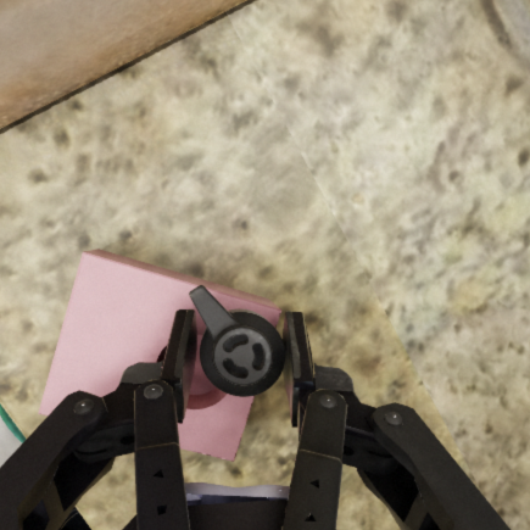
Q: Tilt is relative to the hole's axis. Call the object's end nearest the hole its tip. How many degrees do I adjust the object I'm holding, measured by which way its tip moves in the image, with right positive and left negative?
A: -2°

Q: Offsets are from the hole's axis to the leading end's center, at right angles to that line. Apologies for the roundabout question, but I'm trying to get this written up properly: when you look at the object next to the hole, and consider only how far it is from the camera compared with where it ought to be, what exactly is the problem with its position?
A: It's too close to the camera

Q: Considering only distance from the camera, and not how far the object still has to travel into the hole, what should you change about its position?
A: Move it farther from the camera

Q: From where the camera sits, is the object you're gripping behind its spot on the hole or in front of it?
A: In front

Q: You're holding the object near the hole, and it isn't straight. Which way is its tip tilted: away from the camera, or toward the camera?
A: away

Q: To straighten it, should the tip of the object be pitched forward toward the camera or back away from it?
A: The tip should be pitched forward toward the camera.

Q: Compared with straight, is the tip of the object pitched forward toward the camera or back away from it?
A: The tip is pitched back away from the camera.

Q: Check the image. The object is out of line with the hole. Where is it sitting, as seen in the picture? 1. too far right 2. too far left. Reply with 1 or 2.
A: 1

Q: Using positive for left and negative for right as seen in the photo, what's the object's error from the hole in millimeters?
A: -20 mm
